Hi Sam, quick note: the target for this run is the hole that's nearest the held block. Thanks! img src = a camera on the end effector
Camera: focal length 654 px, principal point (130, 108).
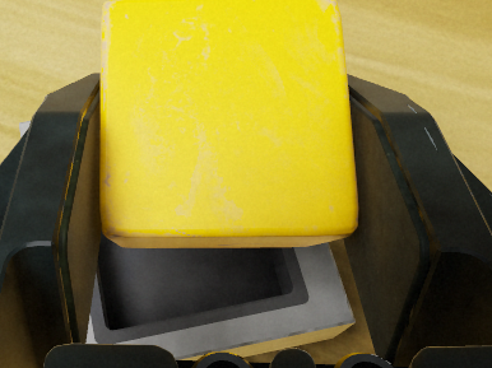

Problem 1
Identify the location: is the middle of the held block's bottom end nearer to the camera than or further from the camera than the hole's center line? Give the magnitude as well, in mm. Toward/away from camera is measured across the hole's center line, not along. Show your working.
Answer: Leading end at (209, 154), hole at (179, 220)
Gap along the axis ≈ 23.9 mm
Pushed straight in, it lands at (205, 192)
Its miss has a component of 30.7 px further from the camera
Scale that way ≈ 3.83 px/mm
Offset = 30.7 / 3.83 = 8.0 mm
Answer: Further, 8.0 mm

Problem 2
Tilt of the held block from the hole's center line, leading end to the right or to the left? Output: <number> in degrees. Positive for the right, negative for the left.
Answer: -1

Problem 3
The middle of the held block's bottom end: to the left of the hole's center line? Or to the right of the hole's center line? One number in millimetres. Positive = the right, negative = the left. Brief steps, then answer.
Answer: Leading end at (209, 154), hole at (179, 220)
Gap along the axis ≈ 23.9 mm
Pushed straight in, it lands at (205, 192)
Its miss has a component of 23.3 px to the right
Scale that way ≈ 4.04 px/mm
Offset = 23.3 / 4.04 = 5.8 mm
Answer: +5.8

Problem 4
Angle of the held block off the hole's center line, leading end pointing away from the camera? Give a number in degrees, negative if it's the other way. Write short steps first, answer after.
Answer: Leading end at (209, 154)
30 mm back along its center line: (219, 123)
If it were straight, that would be at (218, 87)
The difference has a component of 33.5 px nearer to the camera
At about 5.0 px/mm, that's 33.5 / 5.0 = 6.7 mm
Its tail end leans asin(6.7 / 30) = 13° that way, so its leading end points further from the camera
Answer: +13

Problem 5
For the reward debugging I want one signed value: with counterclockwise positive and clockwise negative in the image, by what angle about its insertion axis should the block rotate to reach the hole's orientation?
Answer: 11°

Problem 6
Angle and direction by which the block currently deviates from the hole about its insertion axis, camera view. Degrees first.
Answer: 11° clockwise
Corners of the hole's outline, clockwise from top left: (76, 157), (243, 123), (294, 292), (106, 332)
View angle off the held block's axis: 11°
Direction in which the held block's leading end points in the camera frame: [0.06, 0.25, 0.97]
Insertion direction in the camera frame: [0.06, 0.46, 0.89]
